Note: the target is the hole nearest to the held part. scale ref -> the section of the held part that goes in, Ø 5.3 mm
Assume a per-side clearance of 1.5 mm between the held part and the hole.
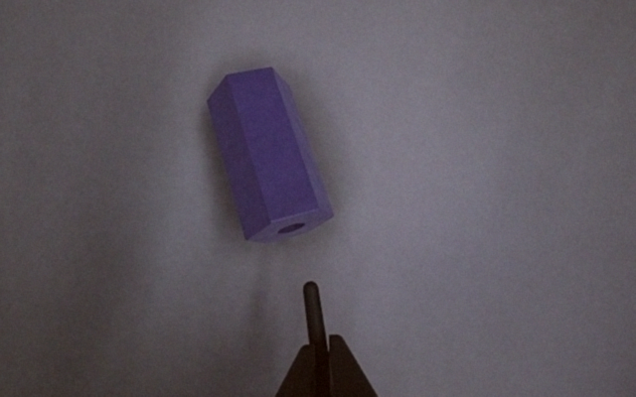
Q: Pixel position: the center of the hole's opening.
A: [291, 228]
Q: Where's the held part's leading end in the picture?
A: [309, 281]
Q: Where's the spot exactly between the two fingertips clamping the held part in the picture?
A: [322, 357]
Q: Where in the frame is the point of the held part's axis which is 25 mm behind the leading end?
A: [322, 373]
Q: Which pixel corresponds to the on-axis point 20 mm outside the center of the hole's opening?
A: [312, 296]
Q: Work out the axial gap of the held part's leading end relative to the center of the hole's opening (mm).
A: 17 mm
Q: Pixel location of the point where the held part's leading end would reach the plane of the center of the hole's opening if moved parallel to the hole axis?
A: [290, 221]
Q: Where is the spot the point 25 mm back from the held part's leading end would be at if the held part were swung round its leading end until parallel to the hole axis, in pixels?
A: [341, 381]
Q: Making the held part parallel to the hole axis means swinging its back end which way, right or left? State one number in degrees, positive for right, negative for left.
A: 9
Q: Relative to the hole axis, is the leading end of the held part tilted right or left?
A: Right
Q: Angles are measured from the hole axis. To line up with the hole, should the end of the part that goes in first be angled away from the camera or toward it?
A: away
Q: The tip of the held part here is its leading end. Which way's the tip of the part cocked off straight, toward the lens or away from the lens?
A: Toward
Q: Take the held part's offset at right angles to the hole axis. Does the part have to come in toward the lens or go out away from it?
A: out
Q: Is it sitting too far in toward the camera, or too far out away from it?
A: Too far in toward the camera
